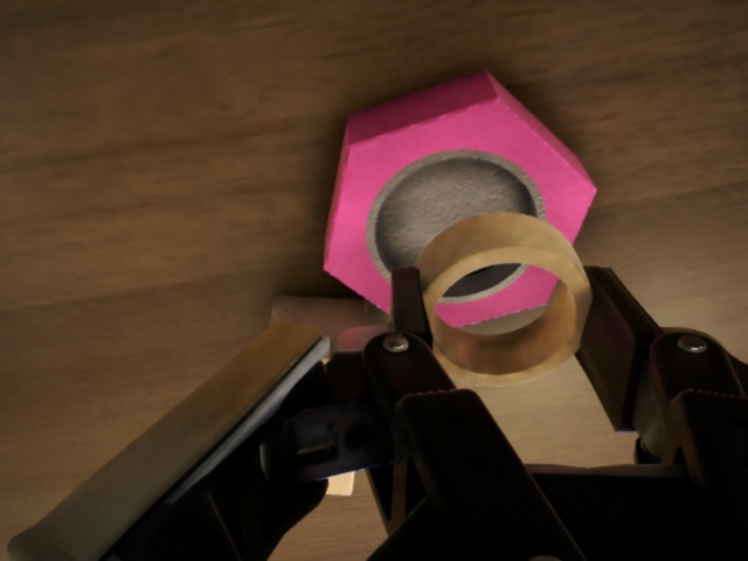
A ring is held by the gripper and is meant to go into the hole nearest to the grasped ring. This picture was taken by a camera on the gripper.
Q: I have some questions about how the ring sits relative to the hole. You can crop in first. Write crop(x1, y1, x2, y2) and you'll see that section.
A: crop(260, 20, 670, 430)
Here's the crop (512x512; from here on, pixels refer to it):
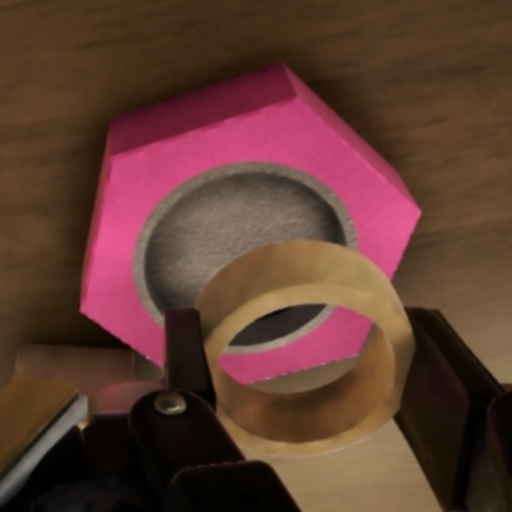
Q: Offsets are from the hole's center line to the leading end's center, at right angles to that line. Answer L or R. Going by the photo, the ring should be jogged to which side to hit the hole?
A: L
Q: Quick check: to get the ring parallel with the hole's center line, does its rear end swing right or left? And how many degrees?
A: right, 1°
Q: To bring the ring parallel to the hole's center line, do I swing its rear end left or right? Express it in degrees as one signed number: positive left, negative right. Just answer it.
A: -1
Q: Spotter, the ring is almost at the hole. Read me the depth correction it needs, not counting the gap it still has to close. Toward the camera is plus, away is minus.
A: +4 mm
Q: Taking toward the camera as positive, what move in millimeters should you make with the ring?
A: 4 mm
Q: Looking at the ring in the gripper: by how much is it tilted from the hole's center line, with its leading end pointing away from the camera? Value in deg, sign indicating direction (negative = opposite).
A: 0
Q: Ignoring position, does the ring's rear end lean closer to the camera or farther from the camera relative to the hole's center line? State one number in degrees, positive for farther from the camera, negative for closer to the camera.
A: 0
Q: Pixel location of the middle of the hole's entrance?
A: (245, 265)
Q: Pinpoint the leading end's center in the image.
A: (292, 329)
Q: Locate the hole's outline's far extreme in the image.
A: (265, 342)
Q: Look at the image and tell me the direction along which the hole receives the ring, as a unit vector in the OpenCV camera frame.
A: [-0.02, -0.58, 0.81]
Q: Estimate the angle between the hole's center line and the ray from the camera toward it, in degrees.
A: 33°
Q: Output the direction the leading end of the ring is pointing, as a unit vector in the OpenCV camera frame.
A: [-0.01, -0.59, 0.81]
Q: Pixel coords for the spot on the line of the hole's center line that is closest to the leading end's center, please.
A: (258, 322)
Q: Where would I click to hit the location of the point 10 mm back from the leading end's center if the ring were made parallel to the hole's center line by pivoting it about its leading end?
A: (301, 360)
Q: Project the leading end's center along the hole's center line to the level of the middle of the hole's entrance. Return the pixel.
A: (276, 271)
